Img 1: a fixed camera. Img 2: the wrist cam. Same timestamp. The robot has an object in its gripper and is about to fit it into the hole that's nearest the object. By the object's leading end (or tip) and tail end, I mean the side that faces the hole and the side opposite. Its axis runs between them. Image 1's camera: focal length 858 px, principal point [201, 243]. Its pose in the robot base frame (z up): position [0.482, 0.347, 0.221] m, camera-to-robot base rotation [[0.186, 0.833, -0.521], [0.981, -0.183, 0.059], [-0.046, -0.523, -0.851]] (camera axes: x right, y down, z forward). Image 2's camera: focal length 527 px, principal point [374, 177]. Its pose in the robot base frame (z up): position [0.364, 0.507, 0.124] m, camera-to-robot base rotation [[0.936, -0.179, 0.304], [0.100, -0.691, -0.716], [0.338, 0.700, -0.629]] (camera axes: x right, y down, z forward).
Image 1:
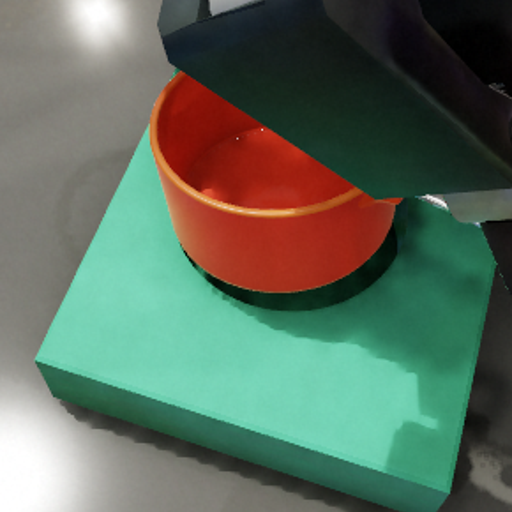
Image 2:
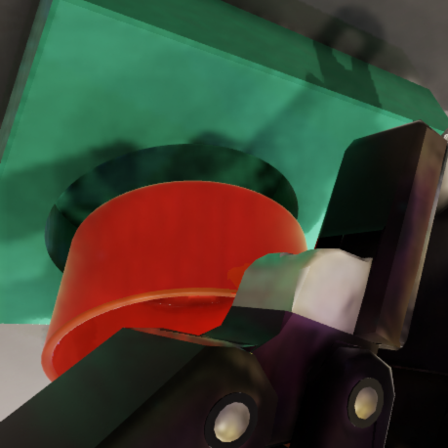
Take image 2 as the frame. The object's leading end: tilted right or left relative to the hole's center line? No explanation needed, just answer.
right
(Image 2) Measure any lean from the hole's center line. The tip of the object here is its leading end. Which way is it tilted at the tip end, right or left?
right
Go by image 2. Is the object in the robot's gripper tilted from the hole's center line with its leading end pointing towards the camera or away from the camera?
towards
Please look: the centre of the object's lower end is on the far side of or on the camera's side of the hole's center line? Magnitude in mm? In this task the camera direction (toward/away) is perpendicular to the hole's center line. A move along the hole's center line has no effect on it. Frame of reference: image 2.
3 mm to the far side
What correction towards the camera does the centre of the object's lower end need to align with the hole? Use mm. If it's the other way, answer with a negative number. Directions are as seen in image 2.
3
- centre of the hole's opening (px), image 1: [288, 205]
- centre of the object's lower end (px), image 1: [280, 207]
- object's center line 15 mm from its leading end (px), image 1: [278, 167]
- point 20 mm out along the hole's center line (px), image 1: [291, 161]
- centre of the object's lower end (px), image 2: [196, 248]
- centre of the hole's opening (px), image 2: [183, 232]
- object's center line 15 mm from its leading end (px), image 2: [194, 295]
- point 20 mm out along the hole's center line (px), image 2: [191, 292]
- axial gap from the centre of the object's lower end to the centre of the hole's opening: 4 mm
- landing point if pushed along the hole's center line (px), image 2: [194, 237]
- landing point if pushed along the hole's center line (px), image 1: [279, 215]
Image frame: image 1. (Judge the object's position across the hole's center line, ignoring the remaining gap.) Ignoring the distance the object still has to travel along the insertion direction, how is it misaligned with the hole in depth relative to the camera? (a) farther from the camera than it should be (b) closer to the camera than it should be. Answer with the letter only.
b
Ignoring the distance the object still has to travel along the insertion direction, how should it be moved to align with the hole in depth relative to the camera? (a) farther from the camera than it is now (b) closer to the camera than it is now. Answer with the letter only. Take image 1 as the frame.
a
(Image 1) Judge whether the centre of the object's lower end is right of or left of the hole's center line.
left
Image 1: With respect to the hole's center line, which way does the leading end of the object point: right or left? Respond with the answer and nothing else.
right
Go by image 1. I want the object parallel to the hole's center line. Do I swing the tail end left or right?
right
